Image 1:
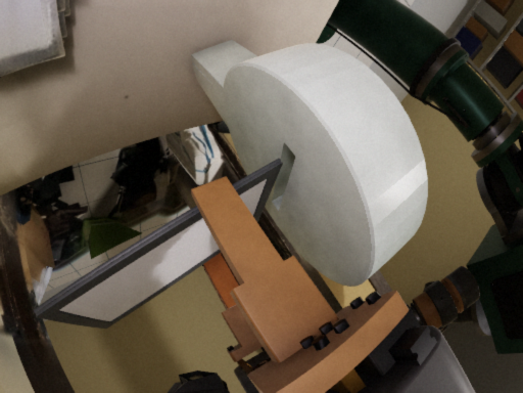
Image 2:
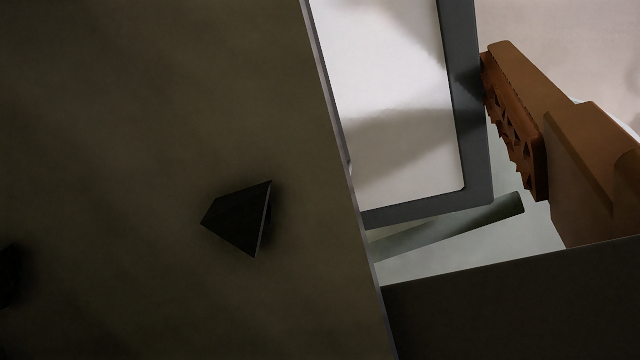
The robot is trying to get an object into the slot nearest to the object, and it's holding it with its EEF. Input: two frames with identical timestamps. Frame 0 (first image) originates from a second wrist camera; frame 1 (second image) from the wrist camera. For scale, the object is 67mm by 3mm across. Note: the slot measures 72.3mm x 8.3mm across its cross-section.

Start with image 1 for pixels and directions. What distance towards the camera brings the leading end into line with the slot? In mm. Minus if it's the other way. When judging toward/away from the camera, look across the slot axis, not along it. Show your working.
Image 1: leading end at (265, 199), slot at (280, 184)
Image 2: leading end at (361, 227), slot at (388, 246)
Let g be the gap along the axis, d the offset away from image 1's camera, and s the offset downward in image 1
s ≈ 2.7 mm
In image 1 it looks 11.3 mm out along the axis: 0.95 g + 0.31 d = 11.3
In image 2 it looks -2.9 mm across the axis (right is positive): -0.77 d - 0.64 s = -2.9
Solving: g = 11.4 mm, d = 1.5 mm
Final answer: 1.5
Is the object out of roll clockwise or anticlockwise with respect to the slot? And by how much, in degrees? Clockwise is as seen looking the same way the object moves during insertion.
3 degrees anticlockwise
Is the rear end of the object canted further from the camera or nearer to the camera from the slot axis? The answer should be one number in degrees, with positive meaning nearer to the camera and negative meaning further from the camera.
16
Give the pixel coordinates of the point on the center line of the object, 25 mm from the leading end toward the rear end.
(228, 224)
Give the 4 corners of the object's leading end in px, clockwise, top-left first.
(278, 158), (283, 162), (255, 227), (252, 223)
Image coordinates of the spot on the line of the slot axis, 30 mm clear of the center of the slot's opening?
(232, 212)
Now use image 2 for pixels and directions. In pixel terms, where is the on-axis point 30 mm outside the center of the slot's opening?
(333, 168)
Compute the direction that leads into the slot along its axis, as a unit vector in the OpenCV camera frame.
[0.51, 0.69, 0.51]
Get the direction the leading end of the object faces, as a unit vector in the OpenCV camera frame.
[0.28, 0.68, 0.68]
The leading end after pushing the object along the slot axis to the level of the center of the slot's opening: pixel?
(381, 255)
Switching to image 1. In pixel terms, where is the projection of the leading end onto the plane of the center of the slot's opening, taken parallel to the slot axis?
(282, 189)
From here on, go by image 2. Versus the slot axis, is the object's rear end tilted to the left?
no
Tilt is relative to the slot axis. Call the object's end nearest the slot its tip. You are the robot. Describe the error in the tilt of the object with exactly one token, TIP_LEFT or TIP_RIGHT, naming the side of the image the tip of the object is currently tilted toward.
TIP_LEFT
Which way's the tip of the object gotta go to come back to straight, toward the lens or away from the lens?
Toward
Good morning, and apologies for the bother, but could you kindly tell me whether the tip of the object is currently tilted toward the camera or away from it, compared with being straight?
Away
